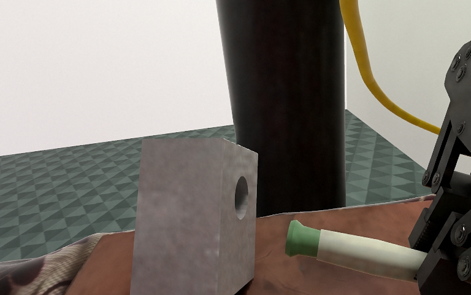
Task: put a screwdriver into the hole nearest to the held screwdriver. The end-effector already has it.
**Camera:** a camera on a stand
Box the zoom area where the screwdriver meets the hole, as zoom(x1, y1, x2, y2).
zoom(190, 35, 450, 295)
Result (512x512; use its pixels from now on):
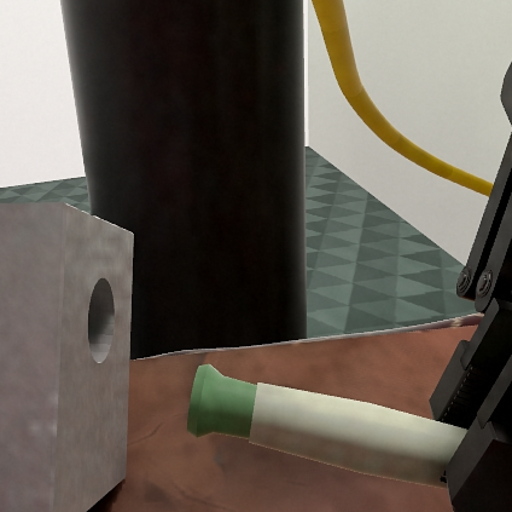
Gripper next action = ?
Tilt the screwdriver's back end 8 degrees up in the image and 4 degrees toward the camera, pivoting on its leading end. Shift the screwdriver 15.1 mm up in the image and 2.1 mm away from the camera. Then push it straight in.
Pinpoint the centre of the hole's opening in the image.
[101, 320]
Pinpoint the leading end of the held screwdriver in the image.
[193, 398]
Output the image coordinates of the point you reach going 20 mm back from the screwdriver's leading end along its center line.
[294, 421]
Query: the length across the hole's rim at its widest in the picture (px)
86
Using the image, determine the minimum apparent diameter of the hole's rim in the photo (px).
26
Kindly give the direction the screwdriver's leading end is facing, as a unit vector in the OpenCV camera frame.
[-0.94, -0.14, 0.30]
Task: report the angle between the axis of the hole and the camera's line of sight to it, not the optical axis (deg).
72
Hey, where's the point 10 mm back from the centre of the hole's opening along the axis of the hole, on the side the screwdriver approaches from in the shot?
[145, 322]
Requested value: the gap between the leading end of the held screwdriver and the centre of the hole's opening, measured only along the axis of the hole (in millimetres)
21.7
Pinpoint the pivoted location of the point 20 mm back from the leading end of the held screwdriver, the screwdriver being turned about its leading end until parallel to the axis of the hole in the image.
[296, 407]
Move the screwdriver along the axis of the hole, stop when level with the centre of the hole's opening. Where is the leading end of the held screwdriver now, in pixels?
[94, 389]
